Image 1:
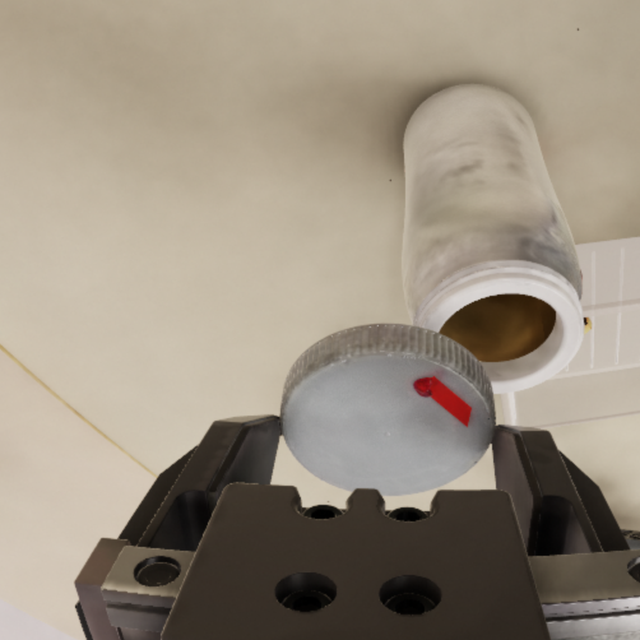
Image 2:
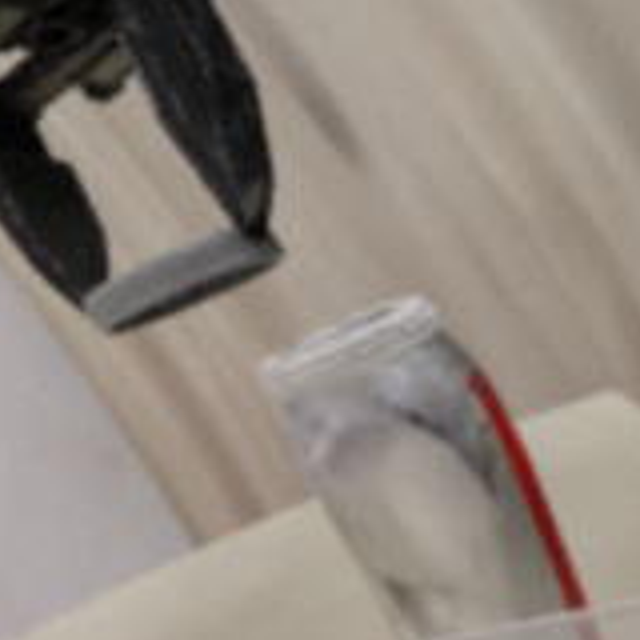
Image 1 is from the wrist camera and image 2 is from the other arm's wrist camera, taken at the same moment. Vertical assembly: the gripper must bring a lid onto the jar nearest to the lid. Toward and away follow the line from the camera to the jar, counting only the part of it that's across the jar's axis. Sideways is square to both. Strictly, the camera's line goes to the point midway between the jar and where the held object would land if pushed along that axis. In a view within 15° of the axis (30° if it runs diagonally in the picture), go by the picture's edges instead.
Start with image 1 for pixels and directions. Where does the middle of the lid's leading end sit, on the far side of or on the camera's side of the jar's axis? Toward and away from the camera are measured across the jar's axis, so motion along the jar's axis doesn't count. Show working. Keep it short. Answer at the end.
Image 1: leading end at (387, 405), jar at (500, 342)
Image 2: leading end at (194, 296), jar at (339, 329)
Let g be the gap along the axis, d the offset away from image 1's camera, and s the offset to the right in image 1
s ≈ -29.2 mm
In image 1 it looks 11.0 mm out along the axis: 0.72 g + 0.68 d + 0.08 s = 11.0
In image 2 it looks 20.9 mm out along the axis: 1.0 g - 0.07 d - 0.03 s = 20.9
Solving: g = 19.9 mm, d = -1.5 mm
Final answer: Camera's side

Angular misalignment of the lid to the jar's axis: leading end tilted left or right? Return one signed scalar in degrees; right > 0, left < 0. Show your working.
Leading end at (387, 405)
10 mm back along its center line: (387, 435)
If it were straight, that would be at (387, 438)
The difference has a component of 0.5 px right
At about 4.33 px/mm, that's 0.5 / 4.33 = 0.1 mm
Its back end leans asin(0.1 / 10) = 1° that way, so its leading end points left
Final answer: -1

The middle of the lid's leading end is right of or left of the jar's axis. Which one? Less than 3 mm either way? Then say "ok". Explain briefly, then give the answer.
Leading end at (387, 405), jar at (500, 342)
Gap along the axis ≈ 20.0 mm
Pushed straight on, it lands at (388, 345)
Its miss has a component of 112.0 px left
Scale that way ≈ 3.84 px/mm
Offset = 112.0 / 3.84 = 29.2 mm
Final answer: Left

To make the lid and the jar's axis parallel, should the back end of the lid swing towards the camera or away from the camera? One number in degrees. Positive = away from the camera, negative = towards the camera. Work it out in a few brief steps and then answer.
If it were straight, the lid would be seen about 51° from end-on
It's seen about 45° from end-on
Its back end leans 51 - 45 = 6° towards the camera, so its leading end points away from the camera
Final answer: 6
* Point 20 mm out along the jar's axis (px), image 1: (509, 401)
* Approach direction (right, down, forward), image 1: [-0.05, -0.68, 0.73]
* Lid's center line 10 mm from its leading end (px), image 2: (170, 259)
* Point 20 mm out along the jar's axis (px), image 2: (287, 250)
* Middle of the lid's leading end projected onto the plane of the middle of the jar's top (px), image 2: (243, 369)

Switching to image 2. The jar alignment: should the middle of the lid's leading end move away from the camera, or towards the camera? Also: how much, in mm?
Towards, 14.1 mm
